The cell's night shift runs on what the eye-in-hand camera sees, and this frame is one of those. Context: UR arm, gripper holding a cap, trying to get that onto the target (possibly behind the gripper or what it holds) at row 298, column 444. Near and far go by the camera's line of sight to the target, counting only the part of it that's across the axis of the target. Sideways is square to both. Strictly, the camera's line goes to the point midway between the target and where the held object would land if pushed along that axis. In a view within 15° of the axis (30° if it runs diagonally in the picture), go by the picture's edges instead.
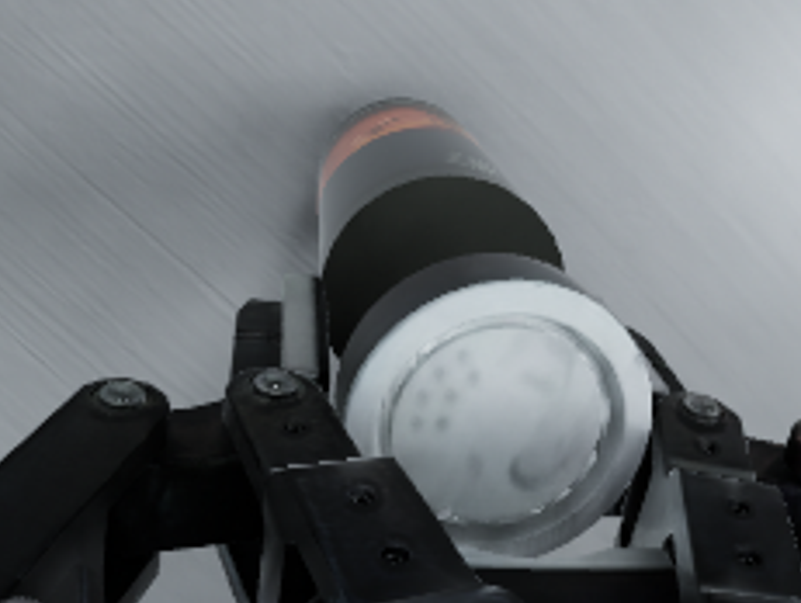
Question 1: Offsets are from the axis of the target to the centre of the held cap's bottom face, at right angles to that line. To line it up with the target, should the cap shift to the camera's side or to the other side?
the camera's side

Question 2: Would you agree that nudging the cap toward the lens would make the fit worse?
No

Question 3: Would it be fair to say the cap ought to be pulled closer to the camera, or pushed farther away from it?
pulled
